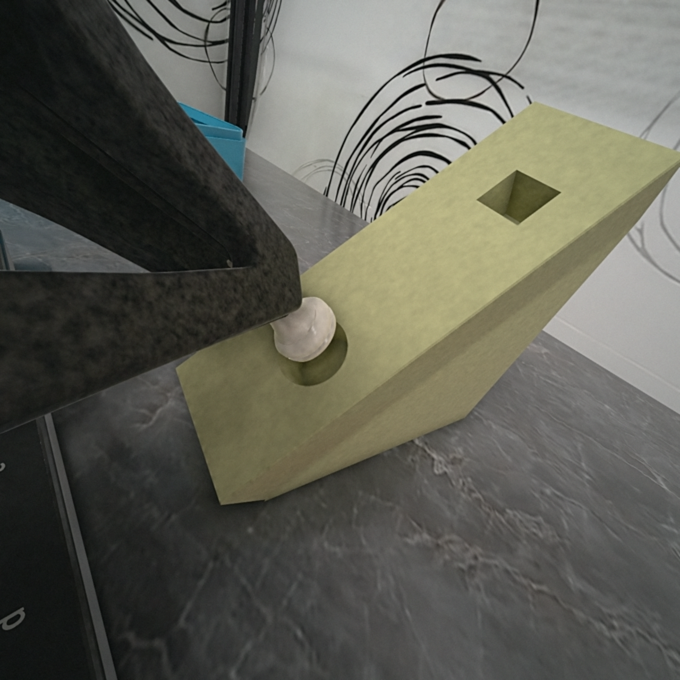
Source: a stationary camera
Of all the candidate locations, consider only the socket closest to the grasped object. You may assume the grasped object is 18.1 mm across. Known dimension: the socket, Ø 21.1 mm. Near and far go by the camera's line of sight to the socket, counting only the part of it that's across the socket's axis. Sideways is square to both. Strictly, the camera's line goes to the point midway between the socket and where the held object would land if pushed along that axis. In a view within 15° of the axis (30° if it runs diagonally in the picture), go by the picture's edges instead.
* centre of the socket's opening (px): (311, 349)
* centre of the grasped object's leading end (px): (310, 333)
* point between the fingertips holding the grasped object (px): (255, 288)
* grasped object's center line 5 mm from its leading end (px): (299, 325)
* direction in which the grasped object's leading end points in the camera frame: [0.54, 0.44, 0.72]
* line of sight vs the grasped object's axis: 49°
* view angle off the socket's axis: 32°
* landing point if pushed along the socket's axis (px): (313, 337)
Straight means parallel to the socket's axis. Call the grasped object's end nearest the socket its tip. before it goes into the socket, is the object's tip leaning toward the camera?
yes
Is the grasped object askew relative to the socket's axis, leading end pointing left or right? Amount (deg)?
8° right
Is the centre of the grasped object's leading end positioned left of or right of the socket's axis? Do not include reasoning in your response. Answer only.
right
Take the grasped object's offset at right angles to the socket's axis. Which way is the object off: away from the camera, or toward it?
away
